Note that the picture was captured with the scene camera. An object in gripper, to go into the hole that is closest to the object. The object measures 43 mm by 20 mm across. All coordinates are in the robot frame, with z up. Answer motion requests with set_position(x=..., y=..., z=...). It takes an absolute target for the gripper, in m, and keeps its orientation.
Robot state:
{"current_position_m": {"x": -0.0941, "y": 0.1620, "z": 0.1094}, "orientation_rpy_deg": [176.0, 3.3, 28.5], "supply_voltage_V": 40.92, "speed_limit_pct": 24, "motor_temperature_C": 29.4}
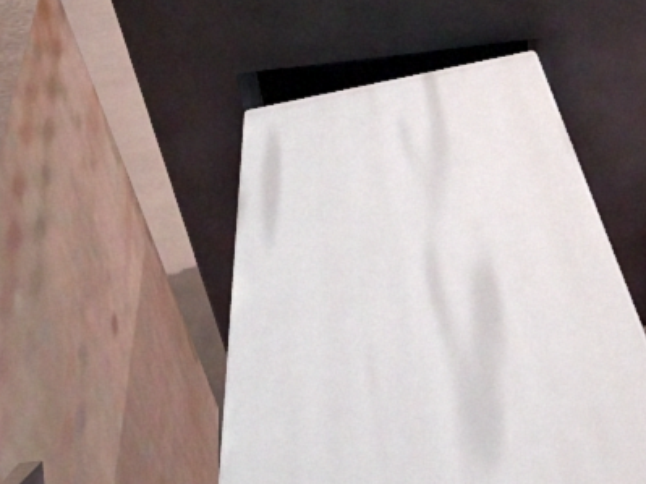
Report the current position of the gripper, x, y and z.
{"x": -0.0941, "y": 0.1620, "z": 0.1094}

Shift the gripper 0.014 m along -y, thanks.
set_position(x=-0.0941, y=0.1480, z=0.1094)
